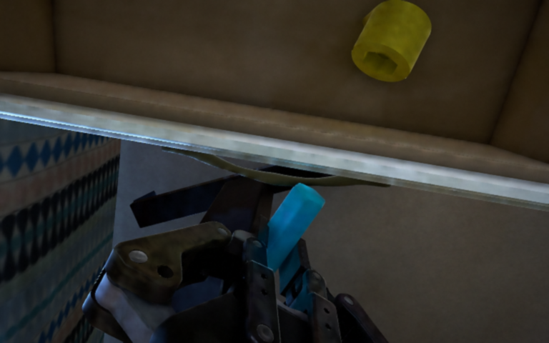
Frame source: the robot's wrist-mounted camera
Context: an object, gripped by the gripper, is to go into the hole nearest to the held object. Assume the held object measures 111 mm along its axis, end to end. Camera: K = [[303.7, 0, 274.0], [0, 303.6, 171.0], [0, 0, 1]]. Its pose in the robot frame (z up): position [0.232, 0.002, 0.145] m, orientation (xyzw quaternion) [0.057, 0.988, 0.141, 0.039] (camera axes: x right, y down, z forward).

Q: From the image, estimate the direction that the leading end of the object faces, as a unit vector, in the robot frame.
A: [-0.61, -0.79, 0.04]
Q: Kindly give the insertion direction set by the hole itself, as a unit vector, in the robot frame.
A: [-0.55, -0.75, -0.37]
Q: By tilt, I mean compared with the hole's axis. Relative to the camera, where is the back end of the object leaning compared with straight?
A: Away from the camera
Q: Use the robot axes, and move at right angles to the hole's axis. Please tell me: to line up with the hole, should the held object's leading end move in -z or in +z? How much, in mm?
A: 2.3 mm -z
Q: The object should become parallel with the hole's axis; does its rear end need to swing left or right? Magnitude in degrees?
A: 7° right
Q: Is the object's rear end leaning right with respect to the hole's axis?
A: no
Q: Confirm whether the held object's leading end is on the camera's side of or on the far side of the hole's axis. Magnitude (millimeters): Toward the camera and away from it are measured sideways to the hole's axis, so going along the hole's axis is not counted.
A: 2.6 mm to the camera's side
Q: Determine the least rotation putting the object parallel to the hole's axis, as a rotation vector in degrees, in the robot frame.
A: [19, -15, 1]
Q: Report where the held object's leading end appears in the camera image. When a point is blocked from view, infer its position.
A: (311, 192)
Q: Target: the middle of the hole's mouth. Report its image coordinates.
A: (379, 63)
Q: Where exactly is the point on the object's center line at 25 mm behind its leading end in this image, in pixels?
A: (288, 224)
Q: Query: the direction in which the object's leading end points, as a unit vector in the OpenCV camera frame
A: [0.50, -0.80, -0.31]
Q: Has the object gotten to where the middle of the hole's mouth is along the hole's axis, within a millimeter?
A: no
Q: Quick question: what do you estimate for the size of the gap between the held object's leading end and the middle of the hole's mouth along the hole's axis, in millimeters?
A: 91.3
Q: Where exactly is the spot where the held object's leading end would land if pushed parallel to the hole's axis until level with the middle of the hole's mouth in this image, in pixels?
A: (380, 61)
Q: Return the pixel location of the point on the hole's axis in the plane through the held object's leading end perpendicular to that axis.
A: (311, 192)
